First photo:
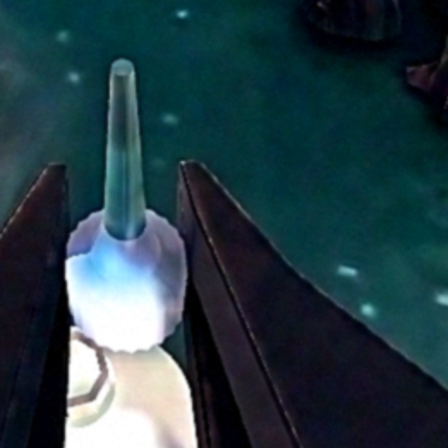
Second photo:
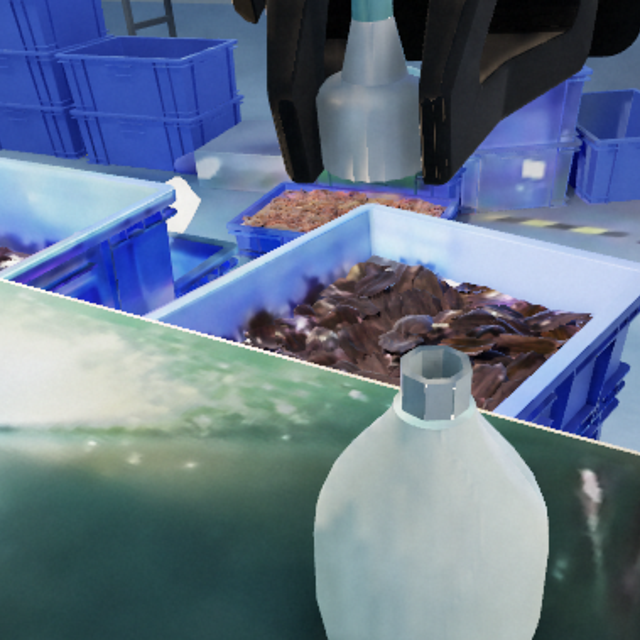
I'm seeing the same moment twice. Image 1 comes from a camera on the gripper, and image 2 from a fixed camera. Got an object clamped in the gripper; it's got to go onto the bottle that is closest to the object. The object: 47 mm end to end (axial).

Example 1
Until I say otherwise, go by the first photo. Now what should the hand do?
Tilt the object's upper end 6 degrees closer to the camera, pivoting on its leading end. Shift the object 9.3 mm left and 1.5 mm farther from the camera. Then push it straight on.
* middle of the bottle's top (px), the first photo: (71, 368)
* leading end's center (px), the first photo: (126, 294)
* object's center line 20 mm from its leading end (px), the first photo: (124, 214)
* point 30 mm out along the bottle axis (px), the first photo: (59, 301)
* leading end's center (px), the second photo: (378, 159)
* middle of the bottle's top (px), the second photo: (435, 363)
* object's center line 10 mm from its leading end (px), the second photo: (375, 86)
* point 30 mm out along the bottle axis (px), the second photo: (442, 187)
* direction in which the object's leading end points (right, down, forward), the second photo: [0.08, 0.74, 0.67]
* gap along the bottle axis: 33.6 mm
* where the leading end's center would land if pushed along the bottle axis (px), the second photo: (381, 357)
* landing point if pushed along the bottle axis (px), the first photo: (128, 371)
